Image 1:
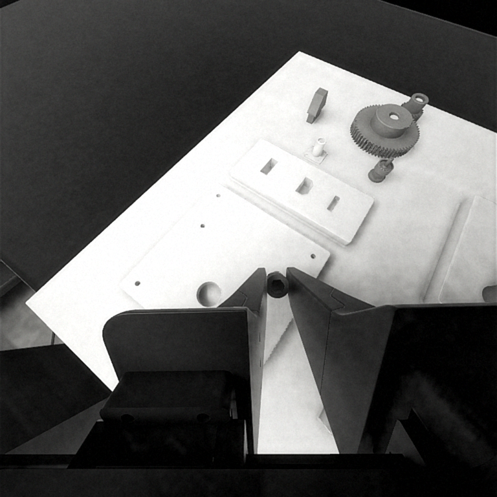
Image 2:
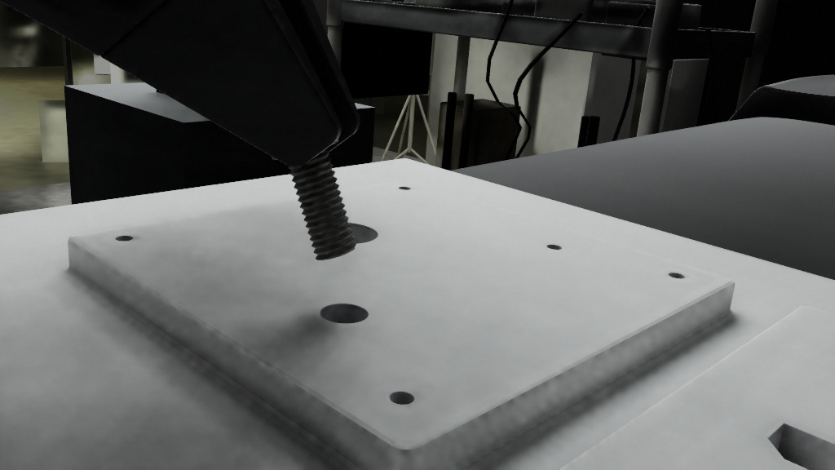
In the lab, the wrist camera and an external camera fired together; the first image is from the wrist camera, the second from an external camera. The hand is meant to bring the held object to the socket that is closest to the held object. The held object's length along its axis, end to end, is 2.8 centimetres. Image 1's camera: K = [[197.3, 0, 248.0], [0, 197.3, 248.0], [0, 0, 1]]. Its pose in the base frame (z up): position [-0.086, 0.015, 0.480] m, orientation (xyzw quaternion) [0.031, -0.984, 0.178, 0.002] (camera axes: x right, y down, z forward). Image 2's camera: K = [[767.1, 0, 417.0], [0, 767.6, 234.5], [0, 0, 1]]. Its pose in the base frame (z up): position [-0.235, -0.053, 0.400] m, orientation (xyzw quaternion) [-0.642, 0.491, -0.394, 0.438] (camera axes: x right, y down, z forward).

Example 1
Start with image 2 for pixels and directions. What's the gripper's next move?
Swing the held object's top 19 degrees to the right and 7 degrees nearer to the camera, pivoting on its lower end. Shift the held object 2.0 mm to the right and 5.3 mm nearer to the camera. Then slide it straight in.
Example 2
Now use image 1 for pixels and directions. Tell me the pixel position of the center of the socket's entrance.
(277, 277)
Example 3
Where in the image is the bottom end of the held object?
(272, 278)
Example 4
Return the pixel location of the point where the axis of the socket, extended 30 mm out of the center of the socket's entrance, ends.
(284, 265)
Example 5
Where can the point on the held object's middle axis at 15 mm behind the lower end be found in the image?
(274, 282)
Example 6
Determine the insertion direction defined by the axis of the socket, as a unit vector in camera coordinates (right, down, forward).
[-0.01, 0.35, 0.94]
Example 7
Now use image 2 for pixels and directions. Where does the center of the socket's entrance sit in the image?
(344, 312)
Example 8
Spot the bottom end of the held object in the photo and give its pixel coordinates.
(336, 253)
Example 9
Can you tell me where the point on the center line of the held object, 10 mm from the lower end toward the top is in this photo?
(321, 203)
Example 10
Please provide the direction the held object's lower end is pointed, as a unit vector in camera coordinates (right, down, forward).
[0.26, 0.94, 0.20]
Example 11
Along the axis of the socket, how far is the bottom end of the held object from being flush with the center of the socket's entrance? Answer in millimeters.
10.0 mm
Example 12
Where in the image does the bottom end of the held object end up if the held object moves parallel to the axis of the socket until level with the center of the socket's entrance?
(334, 301)
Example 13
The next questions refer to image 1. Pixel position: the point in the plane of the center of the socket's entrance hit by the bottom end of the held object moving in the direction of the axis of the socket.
(270, 281)
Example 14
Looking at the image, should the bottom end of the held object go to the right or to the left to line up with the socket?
right
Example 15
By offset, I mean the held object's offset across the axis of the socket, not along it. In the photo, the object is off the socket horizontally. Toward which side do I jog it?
The right side
